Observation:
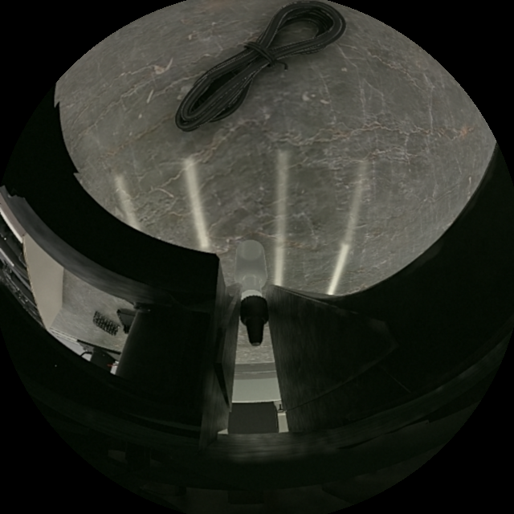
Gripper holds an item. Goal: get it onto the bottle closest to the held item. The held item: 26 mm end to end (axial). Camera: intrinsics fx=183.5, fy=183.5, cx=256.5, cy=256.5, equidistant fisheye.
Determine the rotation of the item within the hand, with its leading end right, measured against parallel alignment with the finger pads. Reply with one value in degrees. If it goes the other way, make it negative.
-1
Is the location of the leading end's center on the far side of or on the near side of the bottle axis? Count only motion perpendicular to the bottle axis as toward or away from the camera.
far side
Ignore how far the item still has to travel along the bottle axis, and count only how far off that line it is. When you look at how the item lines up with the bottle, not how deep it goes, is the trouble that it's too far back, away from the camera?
Yes
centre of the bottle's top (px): (251, 296)
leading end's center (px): (253, 303)
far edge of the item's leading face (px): (254, 311)
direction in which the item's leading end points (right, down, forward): [-0.05, -0.62, 0.78]
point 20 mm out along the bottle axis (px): (252, 328)
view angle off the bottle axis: 50°
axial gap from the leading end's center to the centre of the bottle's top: 1 mm
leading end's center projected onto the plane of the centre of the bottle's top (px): (253, 301)
